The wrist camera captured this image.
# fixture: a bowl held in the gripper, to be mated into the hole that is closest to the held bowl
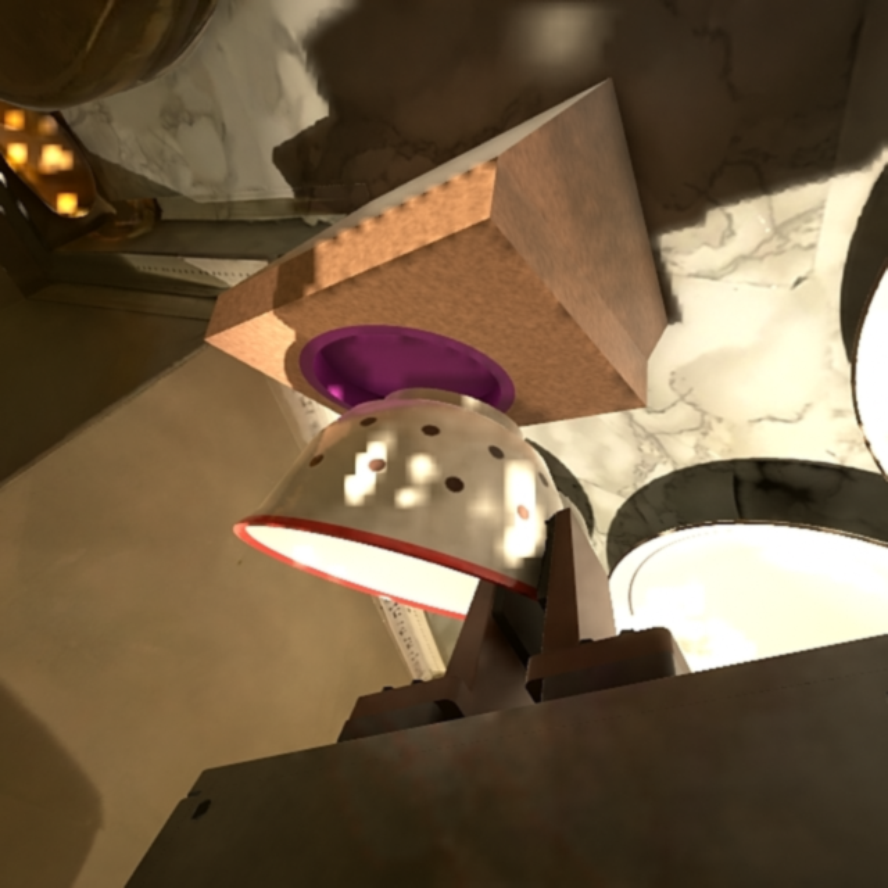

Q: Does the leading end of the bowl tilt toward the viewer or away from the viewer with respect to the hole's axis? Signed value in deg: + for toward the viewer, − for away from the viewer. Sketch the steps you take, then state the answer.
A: If it were straight, the bowl would be seen about 67° from end-on
It's seen about 66° from end-on
Its back end leans 67 - 66 = 1° toward the viewer, so its leading end points away from the viewer
Answer: -1
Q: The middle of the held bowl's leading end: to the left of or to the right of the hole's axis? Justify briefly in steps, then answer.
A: Leading end at (452, 426), hole at (407, 386)
Gap along the axis ≈ 20.2 mm
Pushed straight in, it lands at (459, 378)
Its miss has a component of 49.9 px to the right
Scale that way ≈ 2.55 px/mm
Offset = 49.9 / 2.55 = 19.6 mm
Answer: right
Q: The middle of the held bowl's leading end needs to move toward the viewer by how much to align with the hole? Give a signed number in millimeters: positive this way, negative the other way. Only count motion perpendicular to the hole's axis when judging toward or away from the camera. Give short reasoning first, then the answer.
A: Leading end at (452, 426), hole at (407, 386)
Gap along the axis ≈ 20.2 mm
Pushed straight in, it lands at (459, 378)
Its miss has a component of 16.4 px toward the viewer
Scale that way ≈ 1.16 px/mm
Offset = 16.4 / 1.16 = 14.1 mm
Answer: -14.1
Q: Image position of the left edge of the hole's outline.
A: (313, 370)
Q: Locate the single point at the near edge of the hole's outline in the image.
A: (410, 336)
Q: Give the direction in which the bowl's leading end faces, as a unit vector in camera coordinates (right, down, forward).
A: [0.26, -0.89, 0.37]
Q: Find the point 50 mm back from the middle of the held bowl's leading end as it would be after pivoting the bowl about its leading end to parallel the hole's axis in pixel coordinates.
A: (432, 561)
